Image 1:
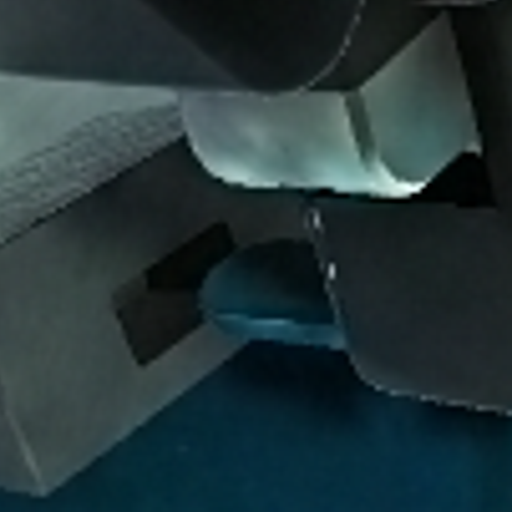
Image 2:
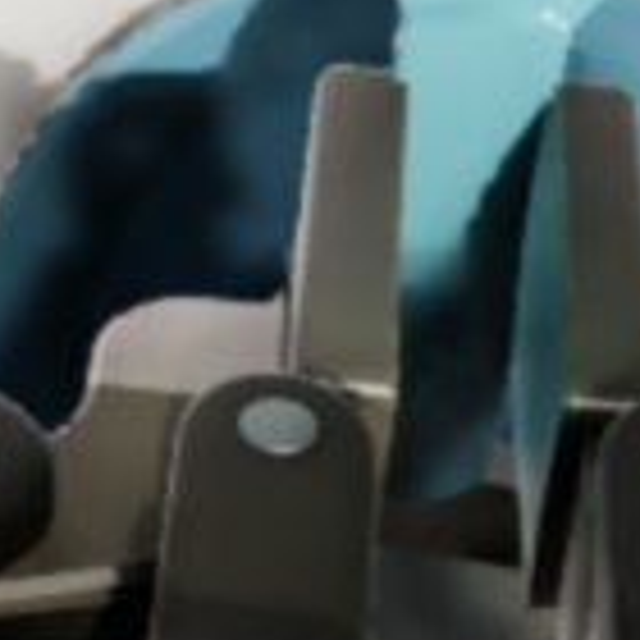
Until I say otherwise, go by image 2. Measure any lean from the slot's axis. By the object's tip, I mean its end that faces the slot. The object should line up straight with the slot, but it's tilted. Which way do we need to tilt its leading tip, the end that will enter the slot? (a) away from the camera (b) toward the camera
a

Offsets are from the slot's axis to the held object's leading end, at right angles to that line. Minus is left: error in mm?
-2.2 mm

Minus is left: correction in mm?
2.2 mm

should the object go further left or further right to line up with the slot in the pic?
further right

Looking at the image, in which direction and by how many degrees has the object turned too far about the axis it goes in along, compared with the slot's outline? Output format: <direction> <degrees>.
counterclockwise 11

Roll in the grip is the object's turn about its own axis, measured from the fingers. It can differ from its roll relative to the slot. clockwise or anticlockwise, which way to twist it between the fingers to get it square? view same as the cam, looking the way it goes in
clockwise

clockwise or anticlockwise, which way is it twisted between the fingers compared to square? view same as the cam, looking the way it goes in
anticlockwise

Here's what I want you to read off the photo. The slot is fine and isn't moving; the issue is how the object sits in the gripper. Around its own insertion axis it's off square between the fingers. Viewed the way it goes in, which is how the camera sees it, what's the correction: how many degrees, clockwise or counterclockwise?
4 degrees clockwise
